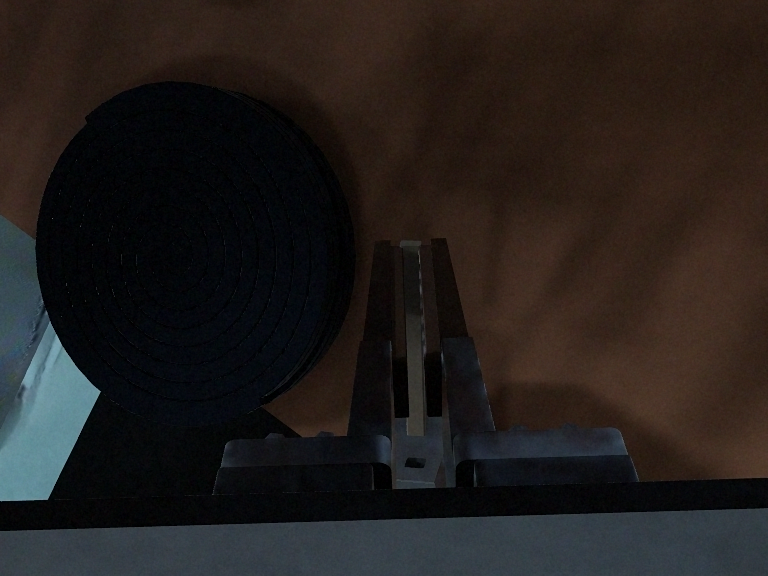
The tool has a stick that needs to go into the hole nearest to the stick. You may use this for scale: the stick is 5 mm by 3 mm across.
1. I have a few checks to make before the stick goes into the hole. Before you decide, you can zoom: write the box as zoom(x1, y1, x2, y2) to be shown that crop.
zoom(350, 310, 530, 490)
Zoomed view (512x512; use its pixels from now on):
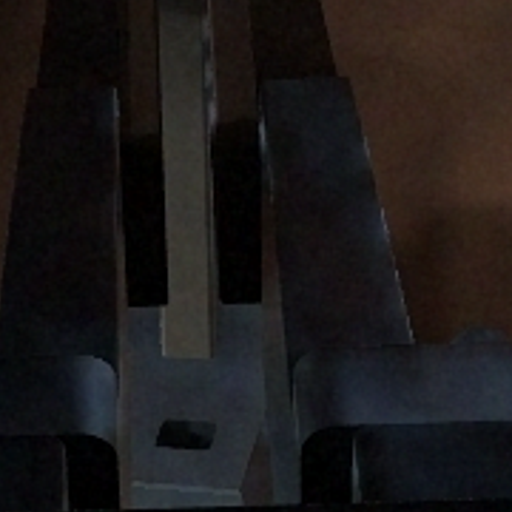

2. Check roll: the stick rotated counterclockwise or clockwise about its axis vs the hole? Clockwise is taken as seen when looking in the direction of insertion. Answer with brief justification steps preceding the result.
Across its leading end, its midline runs from (163, 346) to (215, 349)
Matched to the hole, that would run from (164, 344) to (214, 352)
So it's rolled about 10° counterclockwise
Answer: Counterclockwise

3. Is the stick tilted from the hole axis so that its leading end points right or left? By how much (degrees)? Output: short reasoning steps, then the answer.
Leading end at (189, 348)
30 mm back along its center line: (180, 78)
If it were straight, that would be at (126, 100)
The difference has a component of 58.7 px right
At about 11.2 px/mm, that's 58.7 / 11.2 = 5.2 mm
Its rear end leans asin(5.2 / 30) = 10° that way, so its leading end points left
Answer: Left, 10°

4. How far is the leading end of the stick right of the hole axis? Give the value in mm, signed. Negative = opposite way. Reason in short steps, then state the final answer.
Leading end at (189, 348), hole at (186, 434)
Gap along the axis ≈ 9.0 mm
Pushed straight in, it lands at (206, 416)
Its miss has a component of 24.2 px right
Scale that way ≈ 10.3 px/mm
Offset = 24.2 / 10.3 = 2.3 mm
Answer: 2.3

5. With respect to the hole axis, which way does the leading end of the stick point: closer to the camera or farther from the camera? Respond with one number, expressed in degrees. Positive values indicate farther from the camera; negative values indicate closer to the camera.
-4

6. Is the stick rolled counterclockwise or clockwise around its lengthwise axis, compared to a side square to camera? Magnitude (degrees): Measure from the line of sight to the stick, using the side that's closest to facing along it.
Clockwise, 7°

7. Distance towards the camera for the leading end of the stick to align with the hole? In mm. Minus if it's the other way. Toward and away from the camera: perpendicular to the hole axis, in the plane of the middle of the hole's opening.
1.8
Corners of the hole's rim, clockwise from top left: (163, 418), (219, 423), (209, 451), (153, 446)
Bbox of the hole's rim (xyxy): [153, 418, 219, 451]
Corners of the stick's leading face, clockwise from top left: (165, 337), (217, 340), (213, 359), (161, 356)
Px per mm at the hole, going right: 10.3
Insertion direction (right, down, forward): [0.21, 0.82, 0.53]
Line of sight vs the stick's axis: 53°
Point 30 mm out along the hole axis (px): (124, 197)
